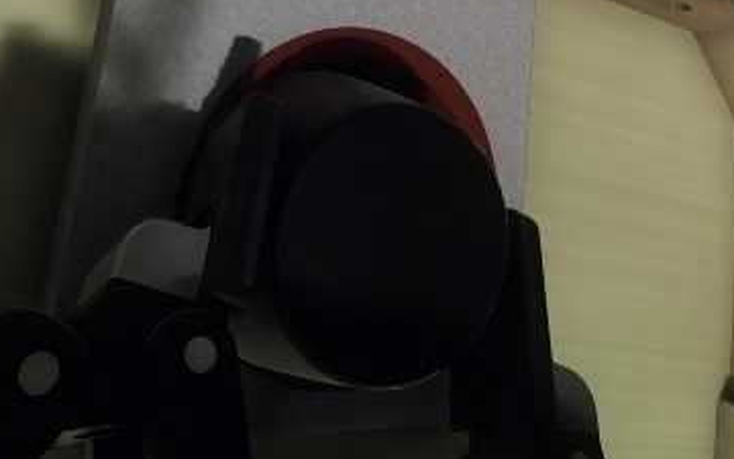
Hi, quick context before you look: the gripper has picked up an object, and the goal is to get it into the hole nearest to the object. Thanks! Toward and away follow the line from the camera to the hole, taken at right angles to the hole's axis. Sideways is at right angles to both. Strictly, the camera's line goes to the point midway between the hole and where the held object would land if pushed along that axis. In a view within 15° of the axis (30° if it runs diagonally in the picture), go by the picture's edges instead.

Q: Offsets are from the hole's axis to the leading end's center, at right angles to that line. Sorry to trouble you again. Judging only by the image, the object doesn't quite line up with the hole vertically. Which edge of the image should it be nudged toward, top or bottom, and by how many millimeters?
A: Top, 4.9 mm
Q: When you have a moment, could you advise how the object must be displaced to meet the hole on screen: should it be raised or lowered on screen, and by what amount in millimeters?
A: Raised, 4.9 mm
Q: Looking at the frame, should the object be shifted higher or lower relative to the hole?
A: Higher
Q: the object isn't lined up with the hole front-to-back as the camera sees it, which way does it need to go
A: back, away from the camera
